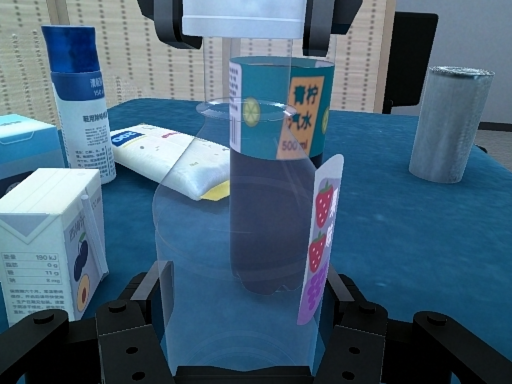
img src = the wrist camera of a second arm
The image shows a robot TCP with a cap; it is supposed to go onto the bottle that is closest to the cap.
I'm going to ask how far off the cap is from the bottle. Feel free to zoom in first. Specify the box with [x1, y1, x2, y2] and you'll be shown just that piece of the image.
[130, 0, 310, 180]
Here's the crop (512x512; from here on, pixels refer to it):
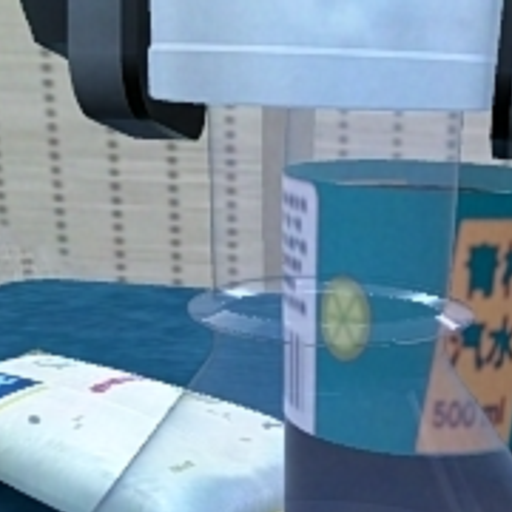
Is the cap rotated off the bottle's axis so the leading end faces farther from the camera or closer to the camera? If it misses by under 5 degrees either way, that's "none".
none
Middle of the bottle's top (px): (332, 296)
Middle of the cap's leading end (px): (326, 103)
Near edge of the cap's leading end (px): (325, 109)
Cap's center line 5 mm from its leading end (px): (327, 45)
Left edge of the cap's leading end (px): (152, 97)
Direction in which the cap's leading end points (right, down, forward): [-0.03, 0.91, 0.42]
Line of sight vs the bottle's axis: 78 degrees
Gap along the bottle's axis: 19 mm
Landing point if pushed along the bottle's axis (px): (322, 301)
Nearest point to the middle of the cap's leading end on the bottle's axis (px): (337, 103)
